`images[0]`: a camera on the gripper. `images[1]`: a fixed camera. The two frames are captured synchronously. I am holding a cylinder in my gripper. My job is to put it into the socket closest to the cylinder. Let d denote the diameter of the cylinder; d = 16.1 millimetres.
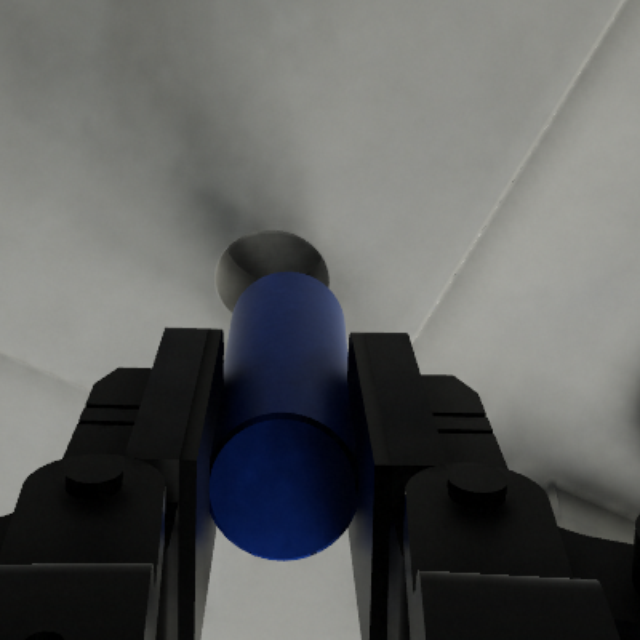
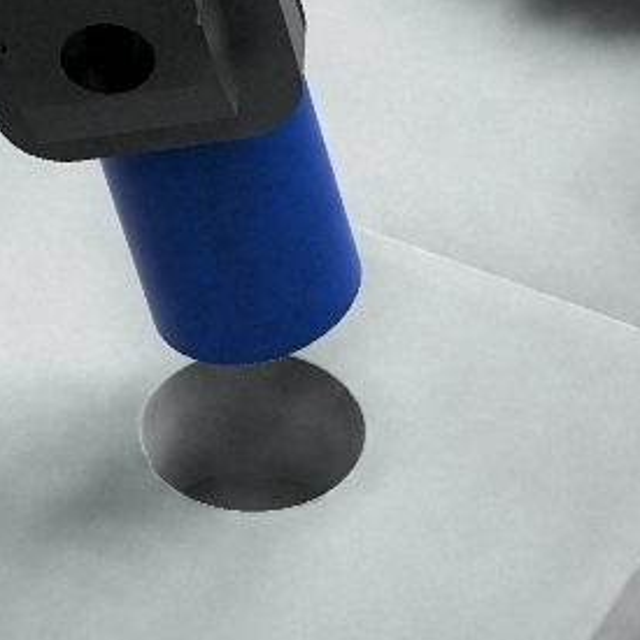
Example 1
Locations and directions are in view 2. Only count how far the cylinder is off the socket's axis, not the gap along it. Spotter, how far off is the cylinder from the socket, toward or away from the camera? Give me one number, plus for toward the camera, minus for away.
-2.8 mm

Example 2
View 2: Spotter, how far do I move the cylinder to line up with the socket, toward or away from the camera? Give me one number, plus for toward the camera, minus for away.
+2.8 mm

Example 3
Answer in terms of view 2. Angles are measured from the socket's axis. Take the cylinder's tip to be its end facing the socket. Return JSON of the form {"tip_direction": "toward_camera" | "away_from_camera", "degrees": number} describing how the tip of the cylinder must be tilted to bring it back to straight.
{"tip_direction": "away_from_camera", "degrees": 2}

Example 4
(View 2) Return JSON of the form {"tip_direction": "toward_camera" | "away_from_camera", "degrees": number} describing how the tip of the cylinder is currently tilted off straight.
{"tip_direction": "toward_camera", "degrees": 2}

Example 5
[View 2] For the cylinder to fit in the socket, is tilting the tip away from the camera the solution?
Yes

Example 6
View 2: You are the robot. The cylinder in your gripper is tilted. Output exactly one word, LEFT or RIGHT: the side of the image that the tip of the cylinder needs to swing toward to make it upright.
LEFT
